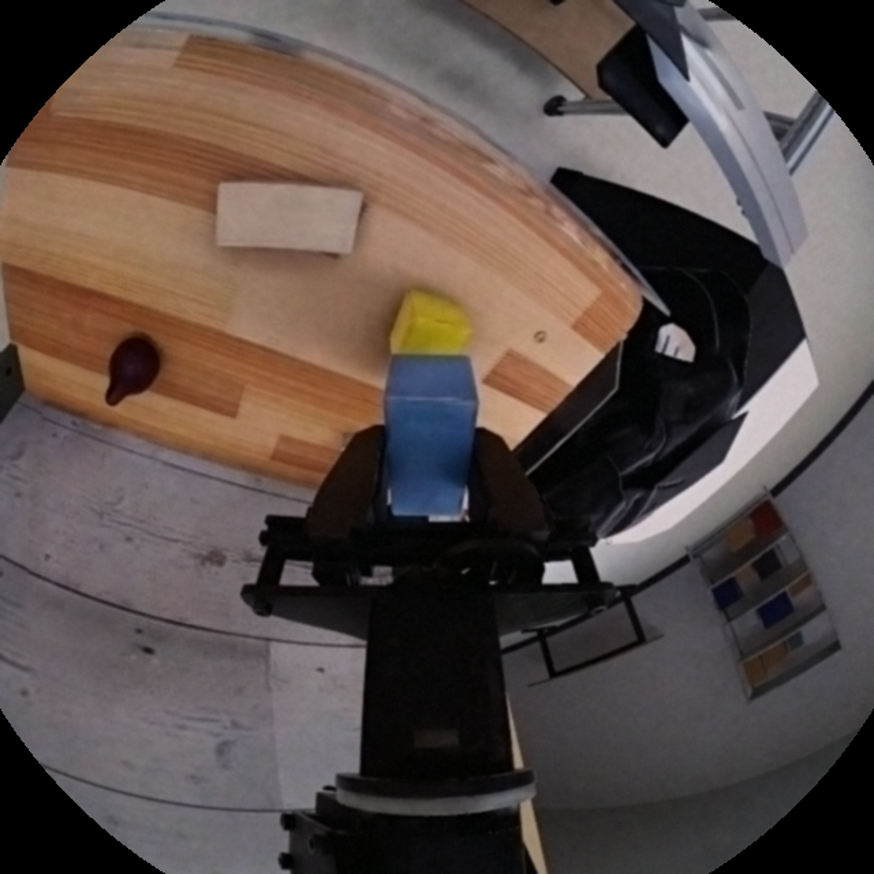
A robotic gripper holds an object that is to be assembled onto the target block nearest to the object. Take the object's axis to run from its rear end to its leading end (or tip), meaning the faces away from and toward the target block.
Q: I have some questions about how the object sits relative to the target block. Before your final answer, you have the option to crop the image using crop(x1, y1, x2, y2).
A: crop(290, 330, 560, 600)
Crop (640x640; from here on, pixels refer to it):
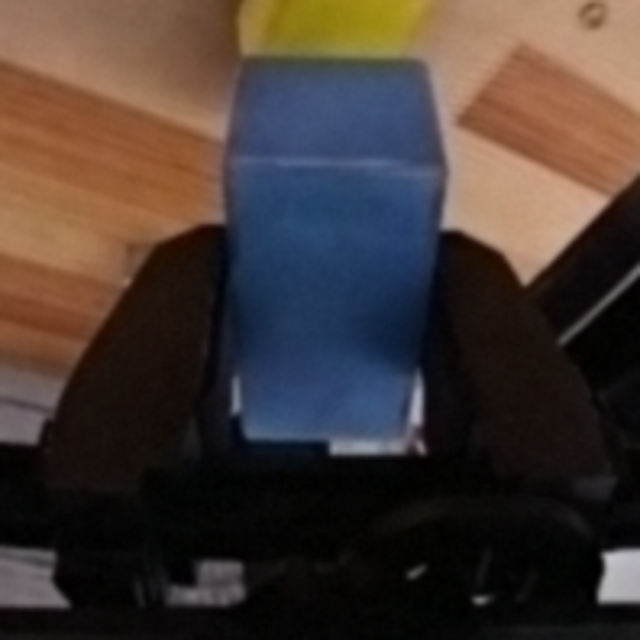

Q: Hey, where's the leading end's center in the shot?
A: (328,206)

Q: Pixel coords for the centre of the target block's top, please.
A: (339,44)

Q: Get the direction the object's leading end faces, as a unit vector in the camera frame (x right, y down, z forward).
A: [-0.03, -0.68, 0.73]

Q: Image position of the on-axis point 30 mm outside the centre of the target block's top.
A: (367,139)

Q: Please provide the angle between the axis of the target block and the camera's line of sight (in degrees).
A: 33

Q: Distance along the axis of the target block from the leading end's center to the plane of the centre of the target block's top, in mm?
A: 32.7 mm

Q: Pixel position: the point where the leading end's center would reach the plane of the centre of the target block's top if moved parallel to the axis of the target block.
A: (304,96)

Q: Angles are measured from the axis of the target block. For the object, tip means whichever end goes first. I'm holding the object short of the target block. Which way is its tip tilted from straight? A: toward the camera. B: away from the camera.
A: B

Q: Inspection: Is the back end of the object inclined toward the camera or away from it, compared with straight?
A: The back end is inclined 5° toward the camera.

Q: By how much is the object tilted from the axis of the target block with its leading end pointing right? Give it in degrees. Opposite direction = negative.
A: 7

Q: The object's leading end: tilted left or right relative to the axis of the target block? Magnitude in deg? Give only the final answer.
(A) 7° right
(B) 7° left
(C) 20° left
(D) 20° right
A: A

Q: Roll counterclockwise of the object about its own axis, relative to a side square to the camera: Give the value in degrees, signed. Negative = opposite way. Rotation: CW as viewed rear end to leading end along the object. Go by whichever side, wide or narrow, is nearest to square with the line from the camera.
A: -2

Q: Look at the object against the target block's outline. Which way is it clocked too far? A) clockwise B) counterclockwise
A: B

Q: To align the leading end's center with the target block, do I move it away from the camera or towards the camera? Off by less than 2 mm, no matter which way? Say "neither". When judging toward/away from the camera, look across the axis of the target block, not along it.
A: Towards

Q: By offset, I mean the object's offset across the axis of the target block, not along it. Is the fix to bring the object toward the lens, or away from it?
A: Toward the lens, 10.2 mm.
